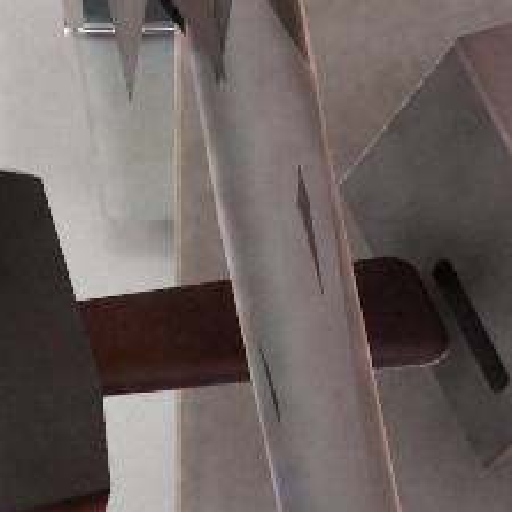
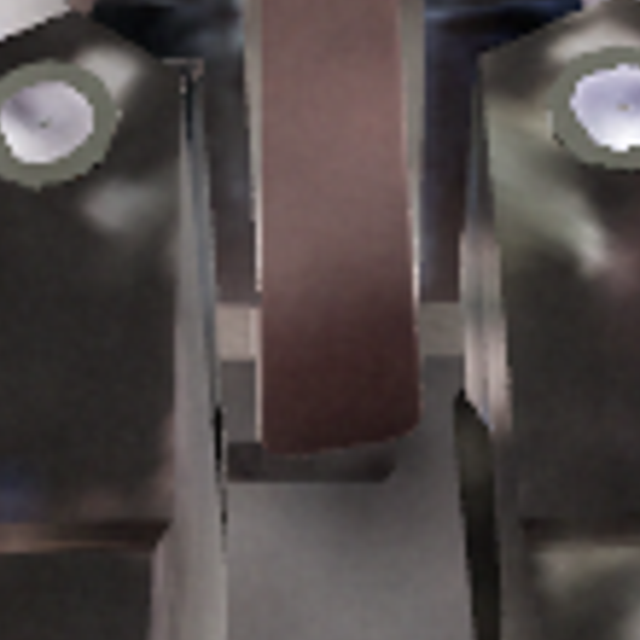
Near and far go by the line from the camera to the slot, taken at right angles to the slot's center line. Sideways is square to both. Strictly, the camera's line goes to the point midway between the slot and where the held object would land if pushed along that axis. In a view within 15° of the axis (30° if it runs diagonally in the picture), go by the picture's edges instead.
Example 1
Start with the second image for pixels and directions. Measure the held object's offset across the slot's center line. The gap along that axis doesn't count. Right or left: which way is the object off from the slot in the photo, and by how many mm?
Right, 3.3 mm

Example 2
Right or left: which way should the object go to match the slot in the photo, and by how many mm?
Left, 3.3 mm

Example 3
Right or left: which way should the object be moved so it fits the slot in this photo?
left

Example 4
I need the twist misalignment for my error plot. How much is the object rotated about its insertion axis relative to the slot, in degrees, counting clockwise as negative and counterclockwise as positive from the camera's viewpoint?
16°

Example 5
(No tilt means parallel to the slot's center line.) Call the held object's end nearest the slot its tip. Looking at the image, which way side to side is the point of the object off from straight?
Left

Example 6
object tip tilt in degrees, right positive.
-11
